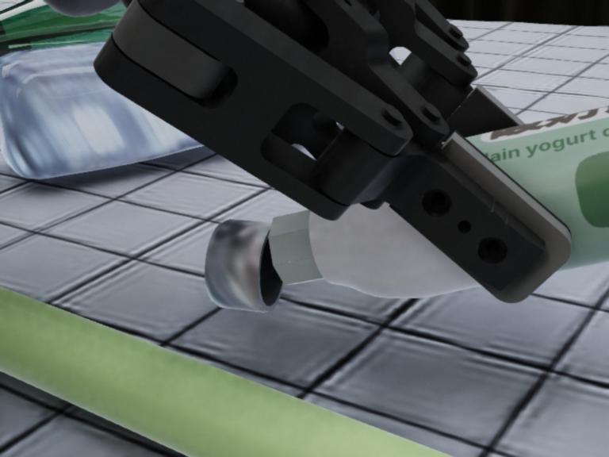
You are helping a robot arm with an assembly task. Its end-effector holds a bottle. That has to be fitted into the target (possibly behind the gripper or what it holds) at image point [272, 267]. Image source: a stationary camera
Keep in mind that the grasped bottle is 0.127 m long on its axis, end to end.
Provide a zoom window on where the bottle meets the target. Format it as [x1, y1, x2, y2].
[200, 90, 420, 310]
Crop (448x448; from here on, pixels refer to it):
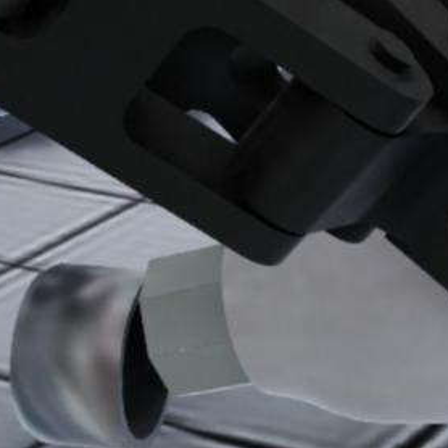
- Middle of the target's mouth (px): (147, 362)
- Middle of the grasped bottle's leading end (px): (171, 328)
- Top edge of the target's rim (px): (155, 283)
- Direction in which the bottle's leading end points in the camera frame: [-0.91, 0.19, 0.36]
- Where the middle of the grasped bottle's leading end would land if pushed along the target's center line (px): (145, 325)
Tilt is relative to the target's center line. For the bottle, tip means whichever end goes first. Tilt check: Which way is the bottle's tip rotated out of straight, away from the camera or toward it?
The tip is rotated 7° away from the camera.
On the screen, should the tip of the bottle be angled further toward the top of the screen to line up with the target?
Yes
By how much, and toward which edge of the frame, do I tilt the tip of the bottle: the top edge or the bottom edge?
15° toward the top edge
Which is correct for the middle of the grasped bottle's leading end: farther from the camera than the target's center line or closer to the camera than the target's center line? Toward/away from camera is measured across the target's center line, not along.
Closer
